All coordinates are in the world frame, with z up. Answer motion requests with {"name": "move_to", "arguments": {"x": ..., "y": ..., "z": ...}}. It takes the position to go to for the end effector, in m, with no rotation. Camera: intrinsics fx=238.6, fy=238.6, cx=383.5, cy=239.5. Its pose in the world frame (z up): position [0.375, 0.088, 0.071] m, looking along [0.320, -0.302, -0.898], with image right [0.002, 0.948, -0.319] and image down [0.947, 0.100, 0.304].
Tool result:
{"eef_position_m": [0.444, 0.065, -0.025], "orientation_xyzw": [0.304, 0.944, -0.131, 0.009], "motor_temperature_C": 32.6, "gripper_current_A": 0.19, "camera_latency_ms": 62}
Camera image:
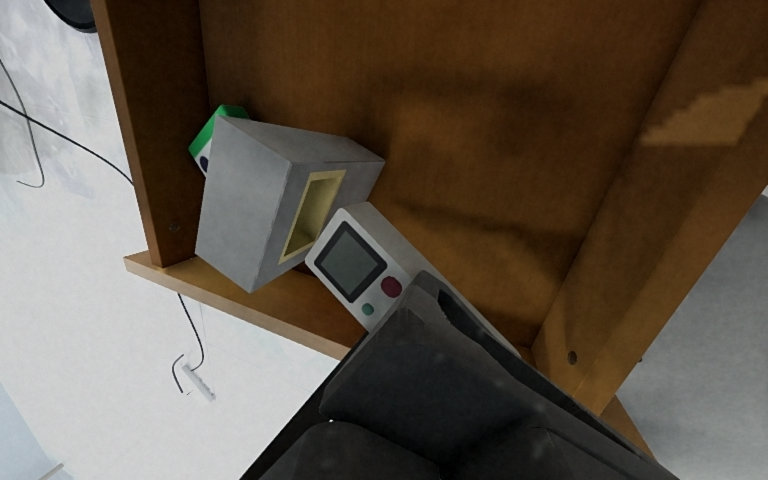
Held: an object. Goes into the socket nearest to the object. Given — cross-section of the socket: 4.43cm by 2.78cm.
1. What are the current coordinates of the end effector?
[0.444, 0.065, -0.025]
